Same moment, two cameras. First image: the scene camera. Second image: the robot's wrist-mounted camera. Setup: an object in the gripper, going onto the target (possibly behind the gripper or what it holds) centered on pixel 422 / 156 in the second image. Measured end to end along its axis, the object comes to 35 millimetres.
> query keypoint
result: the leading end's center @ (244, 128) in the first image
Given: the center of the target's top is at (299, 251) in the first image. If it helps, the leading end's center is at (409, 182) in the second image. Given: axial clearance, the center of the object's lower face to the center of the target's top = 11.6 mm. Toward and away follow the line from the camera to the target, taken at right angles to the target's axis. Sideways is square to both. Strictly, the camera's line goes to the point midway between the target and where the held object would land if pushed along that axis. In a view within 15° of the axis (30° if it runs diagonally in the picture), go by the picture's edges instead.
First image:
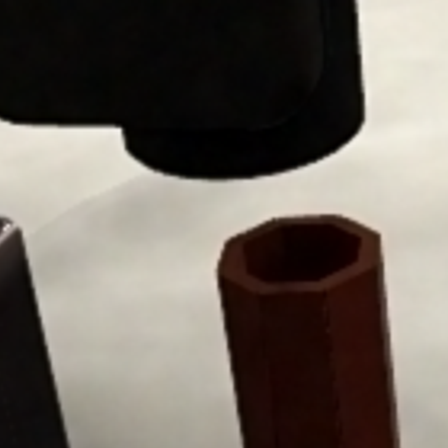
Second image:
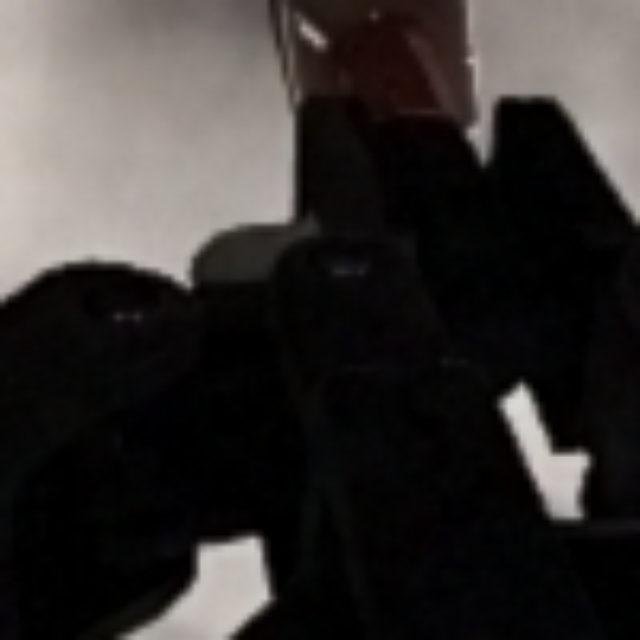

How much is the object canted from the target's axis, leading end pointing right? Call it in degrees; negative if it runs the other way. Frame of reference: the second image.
0
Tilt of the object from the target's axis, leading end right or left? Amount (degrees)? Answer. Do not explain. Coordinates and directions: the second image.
0°
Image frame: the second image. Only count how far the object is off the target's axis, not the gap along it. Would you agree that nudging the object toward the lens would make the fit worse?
Yes
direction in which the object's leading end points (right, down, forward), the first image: [0.10, 0.85, 0.52]
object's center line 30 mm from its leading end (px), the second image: (455, 314)
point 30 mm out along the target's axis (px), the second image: (468, 272)
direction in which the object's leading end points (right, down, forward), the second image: [0.01, -0.39, 0.92]
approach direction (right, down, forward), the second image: [0.01, -0.38, 0.93]
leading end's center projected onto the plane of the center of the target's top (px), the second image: (395, 142)
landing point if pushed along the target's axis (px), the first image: (264, 274)
